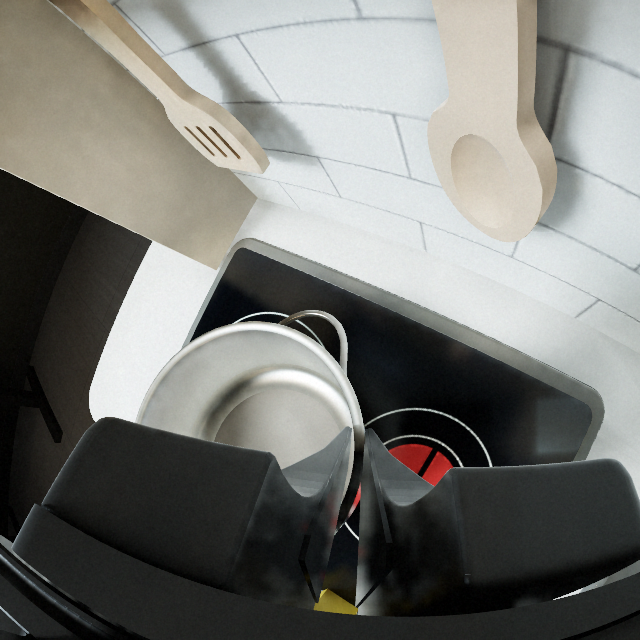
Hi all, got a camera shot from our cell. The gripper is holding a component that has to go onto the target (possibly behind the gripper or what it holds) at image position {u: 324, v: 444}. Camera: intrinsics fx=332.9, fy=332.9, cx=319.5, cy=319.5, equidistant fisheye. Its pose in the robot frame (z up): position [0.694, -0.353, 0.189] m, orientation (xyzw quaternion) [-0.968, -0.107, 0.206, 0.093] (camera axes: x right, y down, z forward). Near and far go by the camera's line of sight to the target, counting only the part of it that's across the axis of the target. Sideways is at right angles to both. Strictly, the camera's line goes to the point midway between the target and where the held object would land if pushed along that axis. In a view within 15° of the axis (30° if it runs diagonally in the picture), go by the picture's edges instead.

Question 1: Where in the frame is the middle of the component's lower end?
(272, 458)

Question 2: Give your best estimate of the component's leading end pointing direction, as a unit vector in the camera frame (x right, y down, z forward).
[0.29, 0.48, 0.83]

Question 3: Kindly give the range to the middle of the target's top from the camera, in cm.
20.1 cm

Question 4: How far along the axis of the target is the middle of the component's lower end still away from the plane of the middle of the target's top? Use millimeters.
19.0 mm

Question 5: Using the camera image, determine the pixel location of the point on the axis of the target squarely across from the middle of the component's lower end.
(311, 449)

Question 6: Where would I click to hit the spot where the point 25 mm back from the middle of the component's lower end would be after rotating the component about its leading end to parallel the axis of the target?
(247, 464)

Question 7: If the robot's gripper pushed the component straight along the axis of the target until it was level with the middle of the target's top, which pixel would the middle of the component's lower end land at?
(288, 454)

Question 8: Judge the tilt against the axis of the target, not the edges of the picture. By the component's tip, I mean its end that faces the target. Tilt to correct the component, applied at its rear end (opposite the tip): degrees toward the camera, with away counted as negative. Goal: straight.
-10°

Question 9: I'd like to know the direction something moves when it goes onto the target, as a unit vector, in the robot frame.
[0.00, 0.00, -1.00]

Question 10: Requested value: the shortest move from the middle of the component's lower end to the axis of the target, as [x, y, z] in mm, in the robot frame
[21.3, 13.3, 0.0]

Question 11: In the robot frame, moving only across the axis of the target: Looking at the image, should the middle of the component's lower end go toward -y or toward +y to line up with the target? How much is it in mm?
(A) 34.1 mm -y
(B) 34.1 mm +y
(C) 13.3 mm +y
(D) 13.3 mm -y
C

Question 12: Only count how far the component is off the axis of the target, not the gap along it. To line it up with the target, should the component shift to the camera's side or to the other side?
the camera's side

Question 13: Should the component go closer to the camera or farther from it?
Closer

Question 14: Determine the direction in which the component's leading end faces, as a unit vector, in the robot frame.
[-0.01, -0.28, -0.96]

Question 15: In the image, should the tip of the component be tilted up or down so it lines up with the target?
up

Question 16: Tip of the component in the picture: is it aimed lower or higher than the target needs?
lower

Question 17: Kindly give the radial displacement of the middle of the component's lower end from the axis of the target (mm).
25.1
